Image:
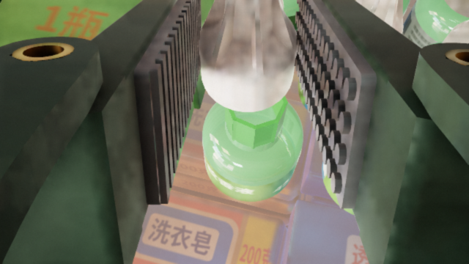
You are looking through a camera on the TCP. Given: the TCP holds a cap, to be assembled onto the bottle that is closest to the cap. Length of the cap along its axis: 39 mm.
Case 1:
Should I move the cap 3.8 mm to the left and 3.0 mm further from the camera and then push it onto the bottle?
Not yet. That move goes the wrong way. Move the cap 3.8 mm to the right and 3.0 mm further from the camera. Then guide it straight on.
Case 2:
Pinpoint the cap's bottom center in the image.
(247, 71)
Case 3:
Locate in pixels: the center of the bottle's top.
(256, 101)
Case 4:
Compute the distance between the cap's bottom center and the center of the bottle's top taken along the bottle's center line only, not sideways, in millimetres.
22.2 mm
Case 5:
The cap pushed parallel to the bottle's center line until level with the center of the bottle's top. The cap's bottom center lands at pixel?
(244, 107)
